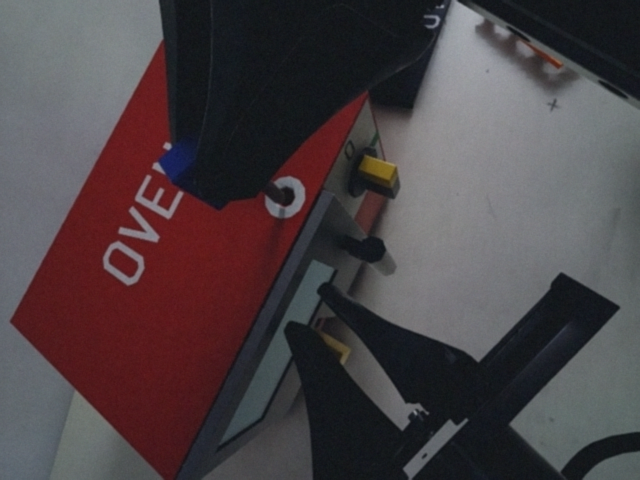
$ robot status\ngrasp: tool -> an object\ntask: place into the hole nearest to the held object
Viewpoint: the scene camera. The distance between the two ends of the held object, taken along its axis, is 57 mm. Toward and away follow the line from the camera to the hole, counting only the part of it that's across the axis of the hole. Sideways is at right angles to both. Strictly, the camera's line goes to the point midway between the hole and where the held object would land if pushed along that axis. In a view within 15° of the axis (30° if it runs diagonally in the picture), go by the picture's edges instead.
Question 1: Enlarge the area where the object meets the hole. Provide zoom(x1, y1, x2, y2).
zoom(230, 150, 330, 250)
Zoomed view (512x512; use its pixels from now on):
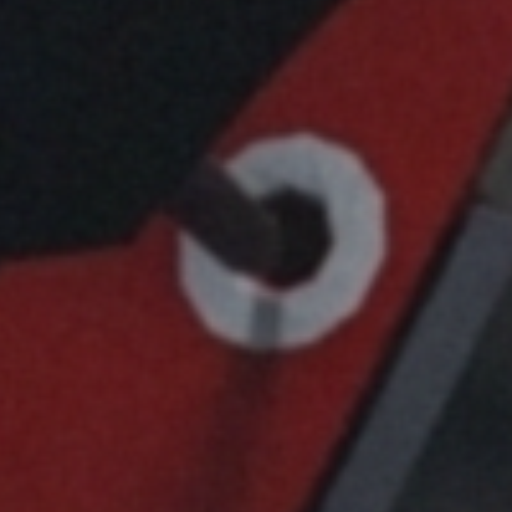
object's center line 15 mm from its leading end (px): [201, 196]
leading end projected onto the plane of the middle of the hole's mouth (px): [278, 268]
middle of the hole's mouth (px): [280, 241]
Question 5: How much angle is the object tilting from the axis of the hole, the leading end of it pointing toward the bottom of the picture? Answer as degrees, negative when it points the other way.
+3
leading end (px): [270, 263]
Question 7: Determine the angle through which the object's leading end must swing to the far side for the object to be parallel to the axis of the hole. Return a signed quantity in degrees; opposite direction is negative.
0
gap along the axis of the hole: 1.6 mm
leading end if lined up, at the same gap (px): [273, 235]
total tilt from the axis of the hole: 3°
